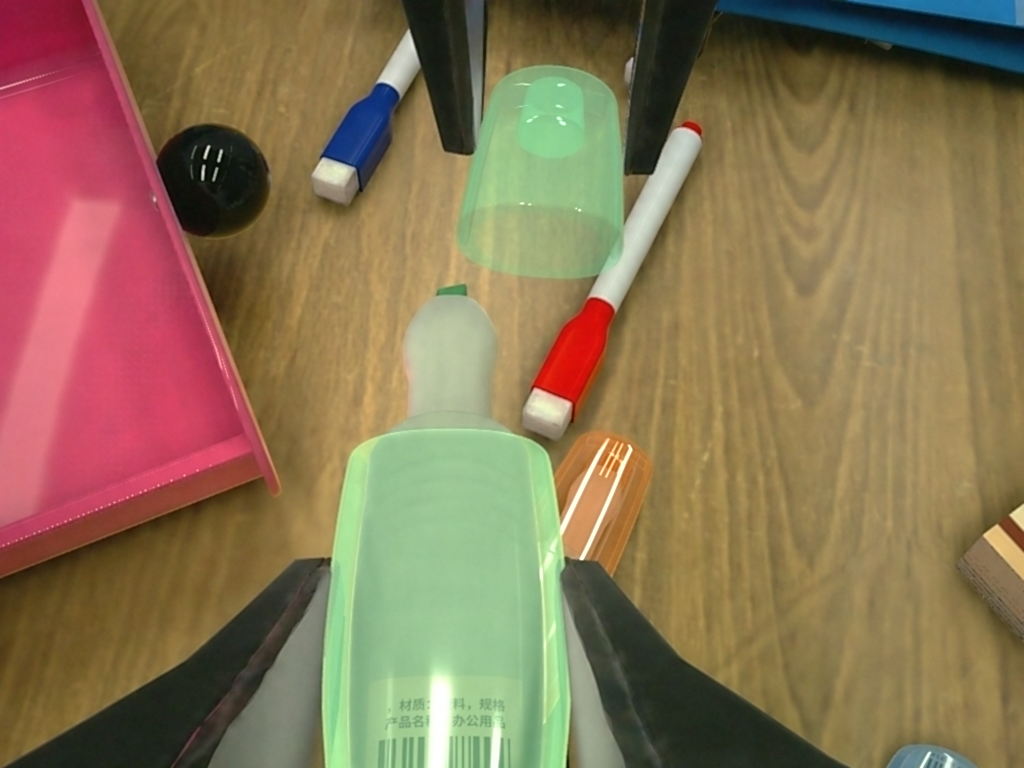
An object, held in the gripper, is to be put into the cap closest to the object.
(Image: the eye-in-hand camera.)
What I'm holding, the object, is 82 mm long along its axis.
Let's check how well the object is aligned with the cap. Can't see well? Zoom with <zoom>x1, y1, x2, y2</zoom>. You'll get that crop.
<zoom>300, 90, 710, 500</zoom>
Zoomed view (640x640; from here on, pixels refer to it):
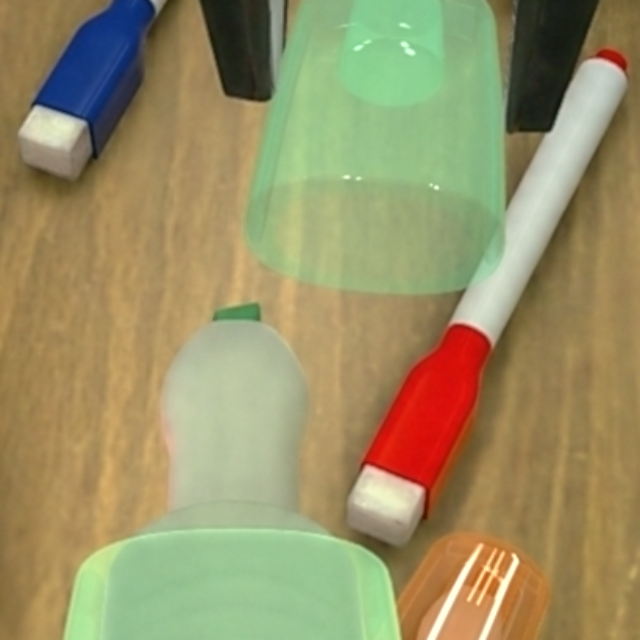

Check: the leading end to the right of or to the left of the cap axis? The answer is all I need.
left

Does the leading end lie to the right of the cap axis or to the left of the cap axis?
left

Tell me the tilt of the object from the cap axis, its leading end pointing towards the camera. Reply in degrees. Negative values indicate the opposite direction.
-4

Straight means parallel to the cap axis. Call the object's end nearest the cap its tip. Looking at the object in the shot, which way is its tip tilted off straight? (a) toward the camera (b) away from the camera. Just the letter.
b

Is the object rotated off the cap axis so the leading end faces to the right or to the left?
left
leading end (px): (237, 305)
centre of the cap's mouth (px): (373, 238)
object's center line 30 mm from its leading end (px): (233, 554)
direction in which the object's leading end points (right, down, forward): [-0.02, -0.73, 0.69]
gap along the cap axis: 10.7 mm
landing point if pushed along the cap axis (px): (251, 225)
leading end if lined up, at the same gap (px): (364, 319)
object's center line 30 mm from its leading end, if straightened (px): (193, 567)
